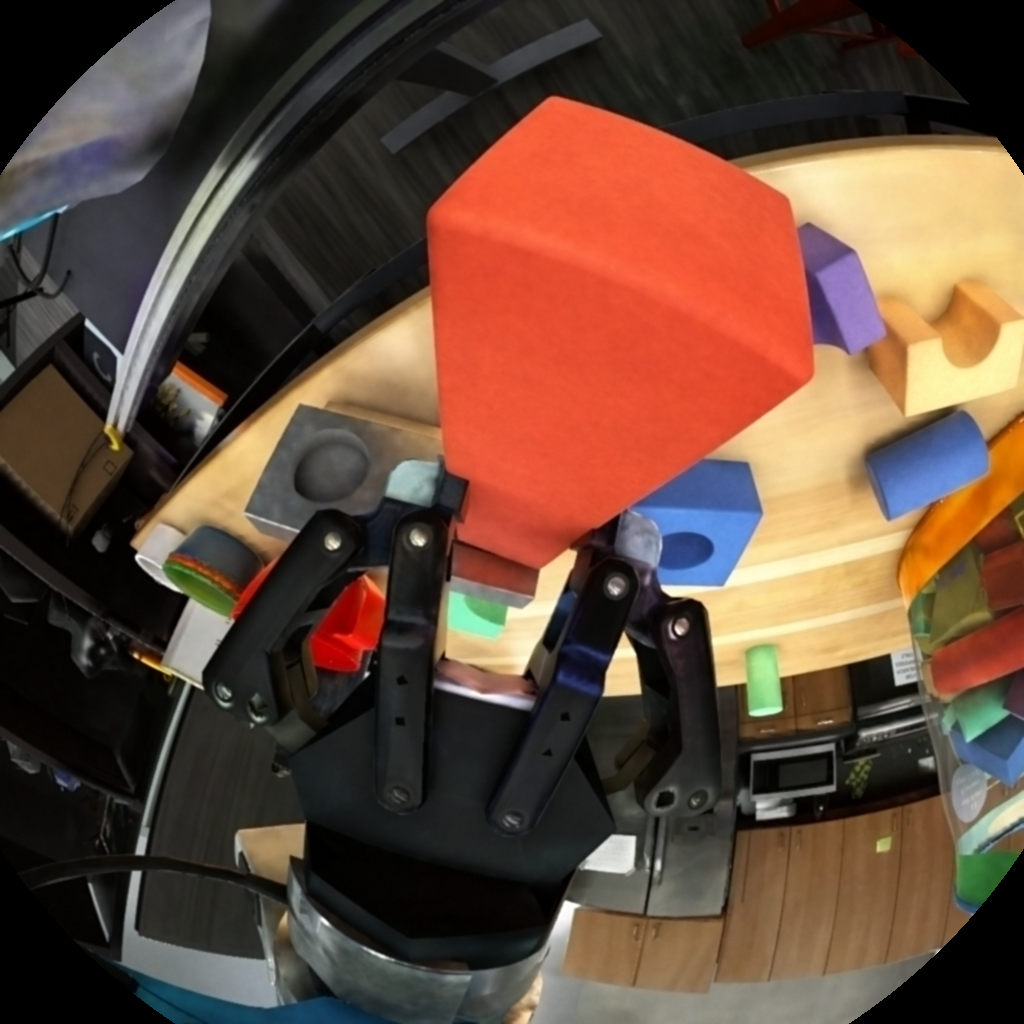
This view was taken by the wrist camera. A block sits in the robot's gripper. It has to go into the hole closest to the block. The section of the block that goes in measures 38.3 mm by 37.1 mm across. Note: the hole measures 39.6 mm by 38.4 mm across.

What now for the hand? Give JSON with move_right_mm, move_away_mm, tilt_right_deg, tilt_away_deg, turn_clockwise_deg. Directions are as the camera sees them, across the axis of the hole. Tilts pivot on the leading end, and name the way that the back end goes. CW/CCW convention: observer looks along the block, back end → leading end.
{"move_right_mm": -20.7, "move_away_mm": -0.5, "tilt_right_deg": 2, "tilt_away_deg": 12, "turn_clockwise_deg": -6}
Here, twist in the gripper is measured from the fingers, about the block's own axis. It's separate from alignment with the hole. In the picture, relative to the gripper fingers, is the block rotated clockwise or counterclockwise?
It's rotated clockwise.
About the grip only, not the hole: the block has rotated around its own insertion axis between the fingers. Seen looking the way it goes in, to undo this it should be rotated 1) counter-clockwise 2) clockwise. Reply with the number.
1
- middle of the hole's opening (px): (466, 502)
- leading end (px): (514, 513)
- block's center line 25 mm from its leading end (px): (521, 497)
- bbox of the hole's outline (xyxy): [410, 453, 518, 556]
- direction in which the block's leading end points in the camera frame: [-0.11, 0.24, 0.97]
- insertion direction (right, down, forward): [-0.20, 0.40, 0.89]
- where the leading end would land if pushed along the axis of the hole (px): (511, 518)
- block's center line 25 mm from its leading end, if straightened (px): (528, 486)
